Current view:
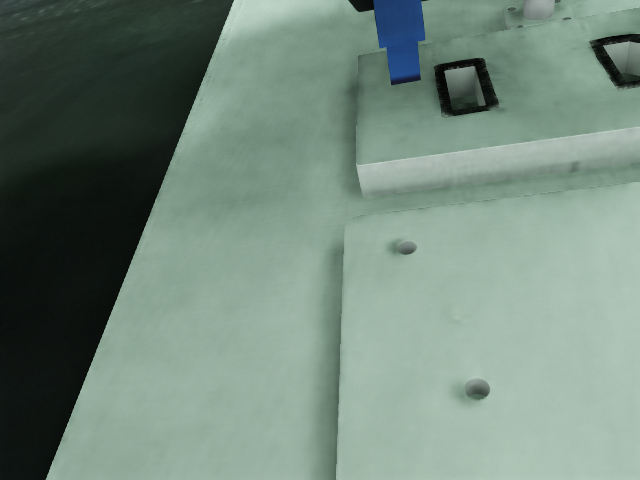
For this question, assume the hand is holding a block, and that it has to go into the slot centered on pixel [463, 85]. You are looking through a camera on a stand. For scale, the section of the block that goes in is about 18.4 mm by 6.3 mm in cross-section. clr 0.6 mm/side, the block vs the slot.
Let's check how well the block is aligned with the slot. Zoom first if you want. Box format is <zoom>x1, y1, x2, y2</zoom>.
<zoom>270, 0, 490, 220</zoom>
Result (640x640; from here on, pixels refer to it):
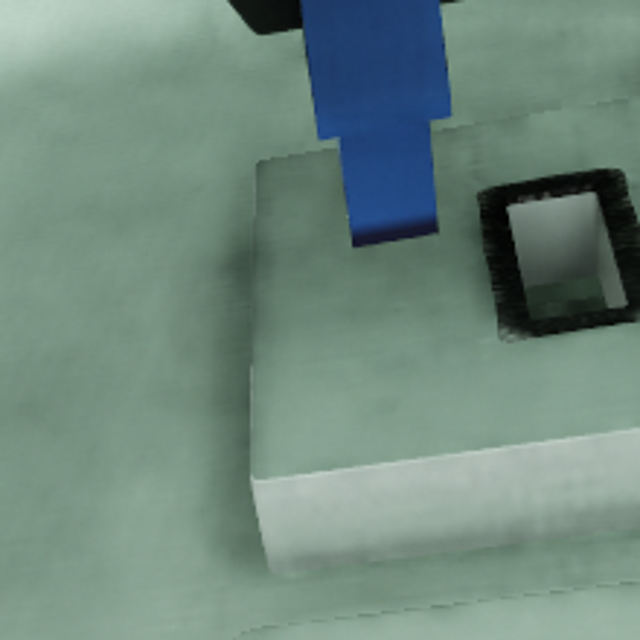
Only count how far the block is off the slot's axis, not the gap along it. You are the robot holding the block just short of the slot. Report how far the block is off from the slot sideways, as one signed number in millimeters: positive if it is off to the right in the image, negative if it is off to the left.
-13.3 mm
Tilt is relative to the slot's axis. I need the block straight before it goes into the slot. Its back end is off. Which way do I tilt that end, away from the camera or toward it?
Away from the camera.
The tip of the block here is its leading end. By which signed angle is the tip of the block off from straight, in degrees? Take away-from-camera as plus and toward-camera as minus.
+6°
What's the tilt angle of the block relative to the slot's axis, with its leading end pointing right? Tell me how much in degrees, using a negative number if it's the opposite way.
-1
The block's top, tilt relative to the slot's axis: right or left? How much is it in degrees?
1 degree right
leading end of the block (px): [382, 171]
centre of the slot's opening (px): [564, 248]
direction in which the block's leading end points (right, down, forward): [0.19, 0.64, 0.74]
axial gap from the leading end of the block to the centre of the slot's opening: 9.3 mm
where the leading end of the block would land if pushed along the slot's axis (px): [395, 277]
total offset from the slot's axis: 13.3 mm
